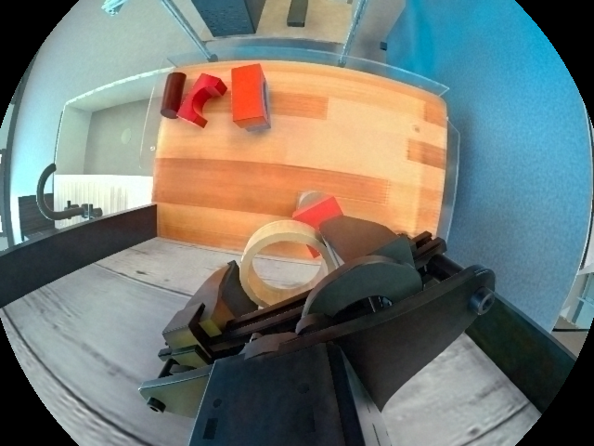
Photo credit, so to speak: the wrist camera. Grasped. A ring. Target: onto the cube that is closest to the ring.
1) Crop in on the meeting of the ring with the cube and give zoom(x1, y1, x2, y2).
zoom(180, 130, 410, 360)
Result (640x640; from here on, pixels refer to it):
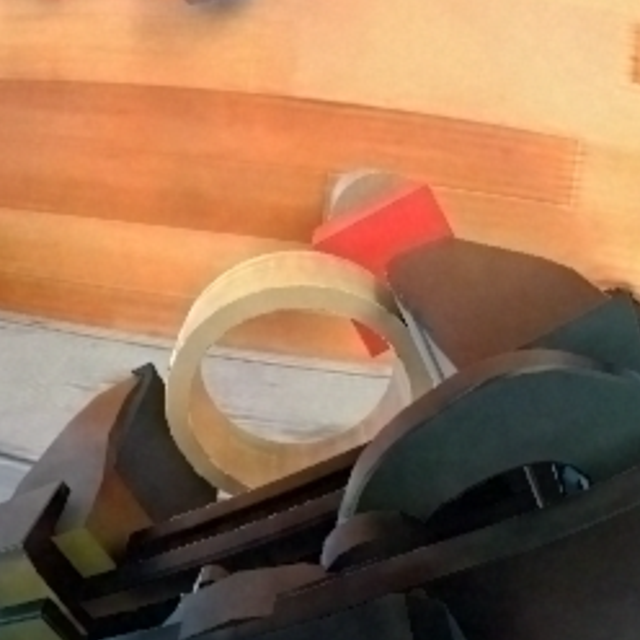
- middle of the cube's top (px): (400, 273)
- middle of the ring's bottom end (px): (297, 363)
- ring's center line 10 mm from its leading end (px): (299, 394)
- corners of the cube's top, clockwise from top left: (309, 246), (429, 182), (486, 299), (371, 360)
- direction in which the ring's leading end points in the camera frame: [-0.07, -0.32, 0.95]
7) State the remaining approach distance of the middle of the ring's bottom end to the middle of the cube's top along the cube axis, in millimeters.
Unclear when looking along the axis: probably 27 to 41 mm. A look from the side would settle it.
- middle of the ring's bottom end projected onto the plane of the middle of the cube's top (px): (305, 316)
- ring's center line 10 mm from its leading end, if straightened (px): (293, 385)
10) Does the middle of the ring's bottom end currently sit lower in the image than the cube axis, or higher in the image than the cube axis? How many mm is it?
10 mm lower
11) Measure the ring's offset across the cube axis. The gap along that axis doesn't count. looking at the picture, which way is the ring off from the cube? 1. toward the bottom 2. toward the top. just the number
1
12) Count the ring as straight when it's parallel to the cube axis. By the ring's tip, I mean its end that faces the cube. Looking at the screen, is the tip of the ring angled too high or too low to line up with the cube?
Too high
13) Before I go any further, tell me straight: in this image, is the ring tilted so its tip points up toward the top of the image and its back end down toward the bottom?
Yes
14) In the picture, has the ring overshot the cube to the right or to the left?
It has overshot to the left.
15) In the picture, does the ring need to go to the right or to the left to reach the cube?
It needs to go to the right.
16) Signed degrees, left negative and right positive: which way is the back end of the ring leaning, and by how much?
+4.8°
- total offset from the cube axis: 23 mm
